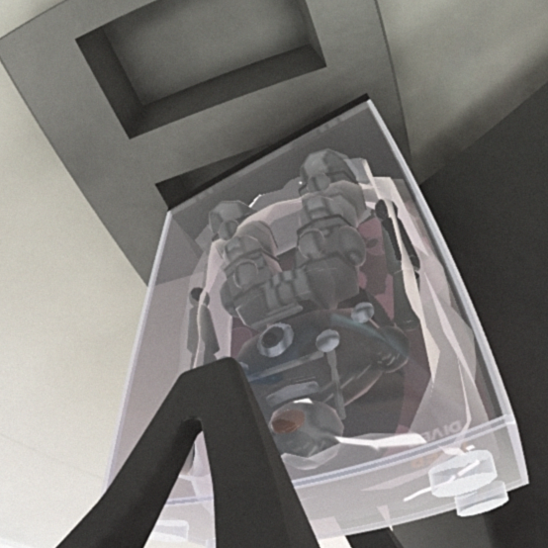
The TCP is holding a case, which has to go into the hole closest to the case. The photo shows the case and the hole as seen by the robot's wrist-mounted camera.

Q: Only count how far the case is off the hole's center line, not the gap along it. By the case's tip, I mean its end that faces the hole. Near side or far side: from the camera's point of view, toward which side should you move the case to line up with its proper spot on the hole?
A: Far side
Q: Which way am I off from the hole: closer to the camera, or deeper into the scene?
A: Closer to the camera.
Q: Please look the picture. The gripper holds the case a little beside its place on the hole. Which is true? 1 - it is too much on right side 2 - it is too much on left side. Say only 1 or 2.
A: 1
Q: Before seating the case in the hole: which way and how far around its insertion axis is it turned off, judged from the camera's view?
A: counterclockwise 13°
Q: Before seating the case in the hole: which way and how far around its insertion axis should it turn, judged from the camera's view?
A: clockwise 13°
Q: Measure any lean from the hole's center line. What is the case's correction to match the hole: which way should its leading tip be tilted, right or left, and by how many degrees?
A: Left, 4 degrees
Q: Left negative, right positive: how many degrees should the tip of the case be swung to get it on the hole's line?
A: -4°
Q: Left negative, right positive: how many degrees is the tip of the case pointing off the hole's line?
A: 4°
